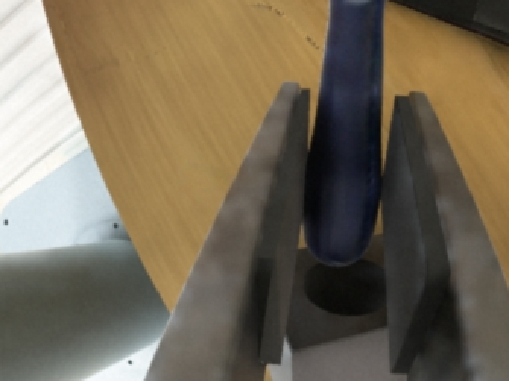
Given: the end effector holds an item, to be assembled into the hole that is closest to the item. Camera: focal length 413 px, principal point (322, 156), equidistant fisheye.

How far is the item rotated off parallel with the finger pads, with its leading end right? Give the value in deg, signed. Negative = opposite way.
+1

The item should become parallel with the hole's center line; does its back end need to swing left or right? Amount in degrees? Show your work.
Leading end at (335, 258)
50 mm back along its center line: (349, 56)
If it were straight, that would be at (345, 59)
The difference has a component of 3.3 px right
At about 4.67 px/mm, that's 3.3 / 4.67 = 0.7 mm
Its back end leans asin(0.7 / 50) = 1° that way, so its leading end points left
Answer: Left, 1°

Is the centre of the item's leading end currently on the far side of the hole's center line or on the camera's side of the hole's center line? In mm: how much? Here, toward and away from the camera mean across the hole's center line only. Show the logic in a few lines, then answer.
Leading end at (335, 258), hole at (348, 284)
Gap along the axis ≈ 2.9 mm
Pushed straight in, it lands at (335, 267)
Its miss has a component of 16.0 px away from the camera
Scale that way ≈ 2.45 px/mm
Offset = 16.0 / 2.45 = 6.5 mm
Answer: Far side, 6.5 mm

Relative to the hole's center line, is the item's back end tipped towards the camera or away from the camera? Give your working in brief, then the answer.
Leading end at (335, 258)
50 mm back along its center line: (349, 56)
If it were straight, that would be at (345, 59)
The difference has a component of 3.7 px away from the camera
At about 0.7 px/mm, that's 3.7 / 0.7 = 5.3 mm
Its back end leans asin(5.3 / 50) = 6° that way, so its leading end points towards the camera
Answer: Away

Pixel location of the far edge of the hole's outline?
(350, 257)

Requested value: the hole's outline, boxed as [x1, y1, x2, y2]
[302, 257, 394, 315]

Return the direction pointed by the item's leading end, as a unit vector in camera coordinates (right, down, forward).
[-0.05, 0.96, 0.28]
